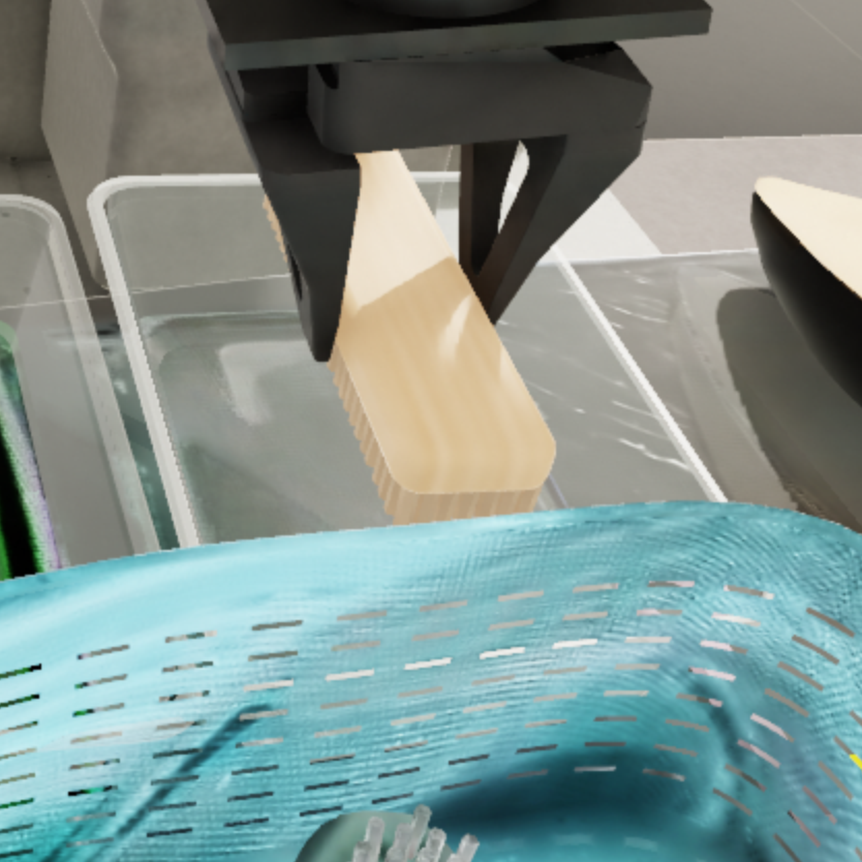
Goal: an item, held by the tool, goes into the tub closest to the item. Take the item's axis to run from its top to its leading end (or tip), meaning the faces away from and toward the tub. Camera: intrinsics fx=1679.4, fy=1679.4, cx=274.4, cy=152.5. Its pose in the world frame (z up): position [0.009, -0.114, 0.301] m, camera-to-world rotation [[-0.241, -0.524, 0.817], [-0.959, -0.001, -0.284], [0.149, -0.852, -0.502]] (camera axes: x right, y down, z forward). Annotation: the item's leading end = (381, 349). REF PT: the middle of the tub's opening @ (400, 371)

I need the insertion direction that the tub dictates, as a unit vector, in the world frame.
[0.00, 0.00, -1.00]
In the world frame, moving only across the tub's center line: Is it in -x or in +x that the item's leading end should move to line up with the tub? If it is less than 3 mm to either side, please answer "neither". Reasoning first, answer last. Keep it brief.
Move right ≈ 5.9 mm, along [-0.43, -0.90, 0.00]
Move away from the camera ≈ -4.0 mm, along [0.90, -0.43, 0.00]
x: 5.9 × -0.43 + -4.0 × 0.9 = -6.1 mm
=> -x
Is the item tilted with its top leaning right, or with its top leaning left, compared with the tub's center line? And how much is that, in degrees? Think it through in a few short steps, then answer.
Leading end at (381, 349)
20 mm back along its center line: (398, 285)
If it were straight, that would be at (396, 284)
The difference has a component of 1.8 px right
At about 4.07 px/mm, that's 1.8 / 4.07 = 0.4 mm
Its top leans asin(0.4 / 20) = 1° that way, so its leading end points left
=> right, 1°
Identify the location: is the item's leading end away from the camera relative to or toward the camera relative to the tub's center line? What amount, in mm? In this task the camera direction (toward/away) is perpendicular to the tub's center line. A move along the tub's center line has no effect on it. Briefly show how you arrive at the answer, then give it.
Leading end at (381, 349), tub at (400, 371)
Gap along the axis ≈ 2.6 mm
Pushed straight in, it lands at (379, 357)
Its miss has a component of 9.5 px away from the camera
Scale that way ≈ 2.37 px/mm
Offset = 9.5 / 2.37 = 4.0 mm
=> away, 4.0 mm
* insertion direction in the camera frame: [-0.15, 0.85, 0.50]
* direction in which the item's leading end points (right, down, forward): [-0.17, 0.85, 0.51]
